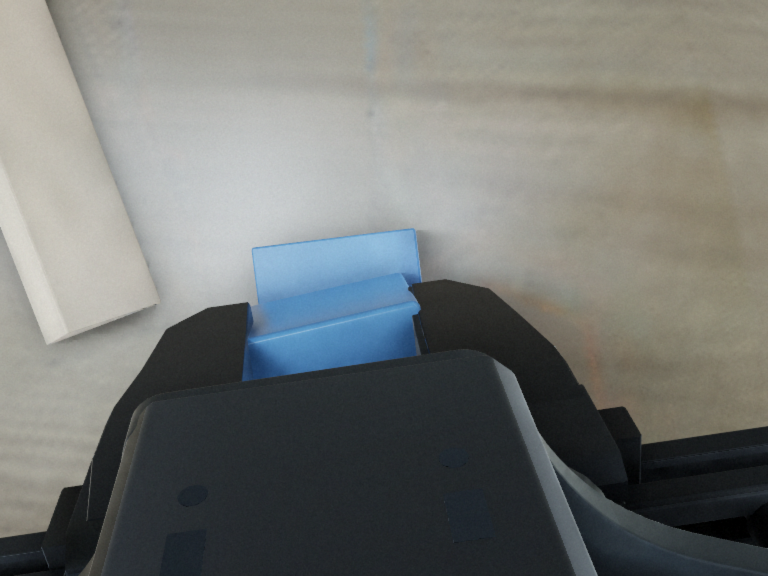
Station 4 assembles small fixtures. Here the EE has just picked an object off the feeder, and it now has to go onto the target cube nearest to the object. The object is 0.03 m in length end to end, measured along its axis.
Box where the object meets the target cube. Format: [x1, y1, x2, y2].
[180, 106, 650, 576]
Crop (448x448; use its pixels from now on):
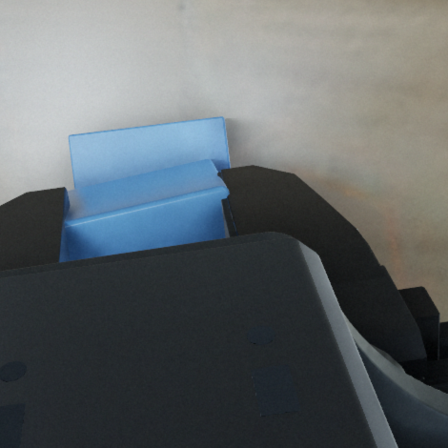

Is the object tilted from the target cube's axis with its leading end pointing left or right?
Left

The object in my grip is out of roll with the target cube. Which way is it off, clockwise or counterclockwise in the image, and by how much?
Counterclockwise, by 6°.

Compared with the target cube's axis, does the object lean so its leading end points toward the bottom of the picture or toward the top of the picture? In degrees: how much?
Up, 5°

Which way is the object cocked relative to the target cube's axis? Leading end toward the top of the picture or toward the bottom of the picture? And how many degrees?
Up, 5°

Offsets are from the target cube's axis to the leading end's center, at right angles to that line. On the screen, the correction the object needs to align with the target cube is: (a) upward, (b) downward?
(a) upward

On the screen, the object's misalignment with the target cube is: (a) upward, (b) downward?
(b) downward

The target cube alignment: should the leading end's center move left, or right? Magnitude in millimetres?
Left, 0.2 mm

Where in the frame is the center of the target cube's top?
(155, 206)

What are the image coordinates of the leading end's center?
(155, 249)

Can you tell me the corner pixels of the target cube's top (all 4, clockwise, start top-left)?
(66, 134), (224, 115), (244, 277), (87, 295)

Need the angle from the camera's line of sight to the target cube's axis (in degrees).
7°

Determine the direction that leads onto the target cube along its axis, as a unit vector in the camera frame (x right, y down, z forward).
[0.04, -0.06, 1.00]

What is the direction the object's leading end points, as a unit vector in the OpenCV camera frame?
[-0.06, -0.15, 0.99]

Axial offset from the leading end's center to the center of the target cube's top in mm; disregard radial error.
Can't tell exactly from nearly end-on: probably 0 to 14 mm. A side view would settle it.

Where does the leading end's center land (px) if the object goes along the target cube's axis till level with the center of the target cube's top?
(156, 247)

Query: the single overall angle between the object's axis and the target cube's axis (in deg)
8°
